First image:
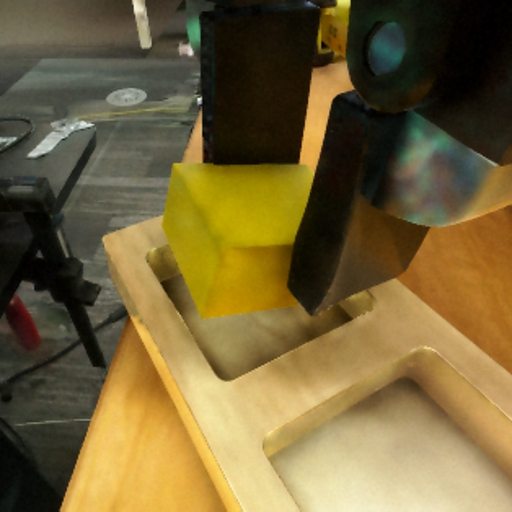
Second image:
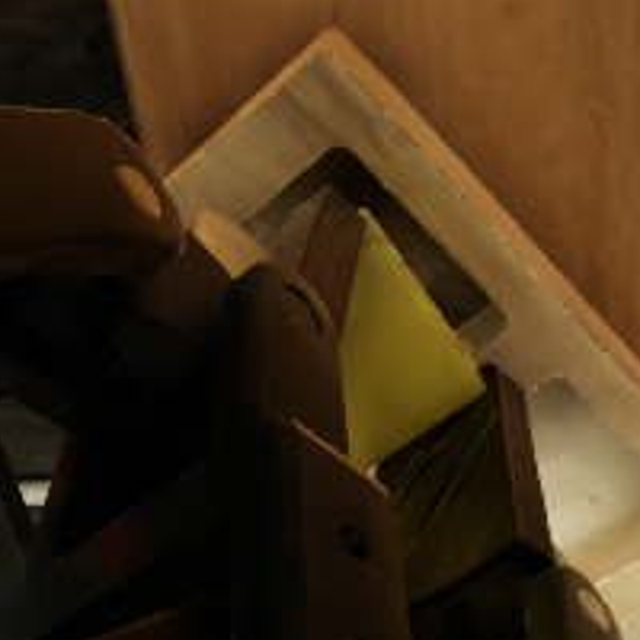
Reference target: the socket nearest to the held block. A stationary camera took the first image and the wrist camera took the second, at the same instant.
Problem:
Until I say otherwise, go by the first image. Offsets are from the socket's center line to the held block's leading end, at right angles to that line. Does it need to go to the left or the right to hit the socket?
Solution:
right

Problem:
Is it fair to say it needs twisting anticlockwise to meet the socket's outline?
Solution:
Yes

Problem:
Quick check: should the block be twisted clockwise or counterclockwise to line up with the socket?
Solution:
counterclockwise

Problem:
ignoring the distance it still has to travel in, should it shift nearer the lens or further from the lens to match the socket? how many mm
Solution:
further from the lens, 2 mm

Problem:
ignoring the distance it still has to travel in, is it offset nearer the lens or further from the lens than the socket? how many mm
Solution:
nearer the lens, 2 mm

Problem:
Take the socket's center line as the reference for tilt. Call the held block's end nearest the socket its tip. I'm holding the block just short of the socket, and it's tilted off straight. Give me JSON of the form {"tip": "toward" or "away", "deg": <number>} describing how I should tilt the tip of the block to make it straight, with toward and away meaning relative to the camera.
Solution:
{"tip": "away", "deg": 8}

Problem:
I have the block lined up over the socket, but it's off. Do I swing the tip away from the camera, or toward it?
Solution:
Away from the camera.

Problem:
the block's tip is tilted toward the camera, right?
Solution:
yes

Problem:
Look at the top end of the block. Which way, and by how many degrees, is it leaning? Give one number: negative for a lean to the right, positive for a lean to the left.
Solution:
-13°

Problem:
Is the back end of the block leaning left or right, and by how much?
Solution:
Right, 13°
